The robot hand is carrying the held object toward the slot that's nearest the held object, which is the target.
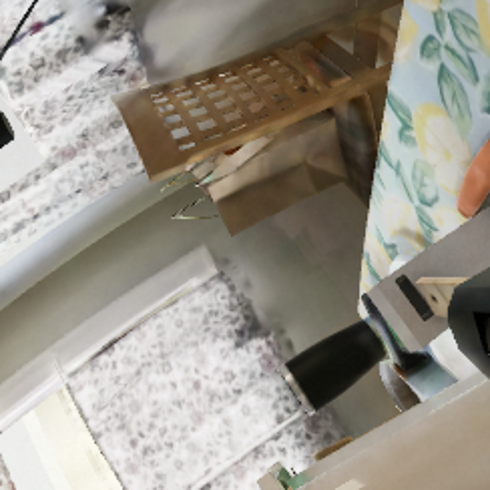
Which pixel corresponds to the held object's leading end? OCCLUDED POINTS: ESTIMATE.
(429, 296)
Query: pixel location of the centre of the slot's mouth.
(414, 297)
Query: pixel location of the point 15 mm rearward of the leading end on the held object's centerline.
(439, 297)
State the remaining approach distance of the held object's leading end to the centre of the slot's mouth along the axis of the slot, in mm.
Can't tell exactly at this size: roughly 0 to 36 mm. A closer look would settle it.
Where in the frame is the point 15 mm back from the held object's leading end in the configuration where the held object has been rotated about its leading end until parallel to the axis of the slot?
(435, 292)
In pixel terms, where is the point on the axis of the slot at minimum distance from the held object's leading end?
(417, 295)
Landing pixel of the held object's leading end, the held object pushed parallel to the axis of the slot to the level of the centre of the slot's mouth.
(426, 298)
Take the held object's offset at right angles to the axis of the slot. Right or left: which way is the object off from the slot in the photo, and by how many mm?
Right, 7.8 mm
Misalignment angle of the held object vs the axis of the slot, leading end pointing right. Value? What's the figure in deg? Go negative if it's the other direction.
-11
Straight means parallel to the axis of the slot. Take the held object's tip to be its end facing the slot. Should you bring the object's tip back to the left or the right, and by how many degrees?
The right, 11°
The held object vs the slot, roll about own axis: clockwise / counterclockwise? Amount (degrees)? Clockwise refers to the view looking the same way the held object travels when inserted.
1° counterclockwise
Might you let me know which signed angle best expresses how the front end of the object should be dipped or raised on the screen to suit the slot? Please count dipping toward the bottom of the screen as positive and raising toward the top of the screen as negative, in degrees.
+11°
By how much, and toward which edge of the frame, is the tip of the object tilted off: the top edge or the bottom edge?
11° toward the top edge
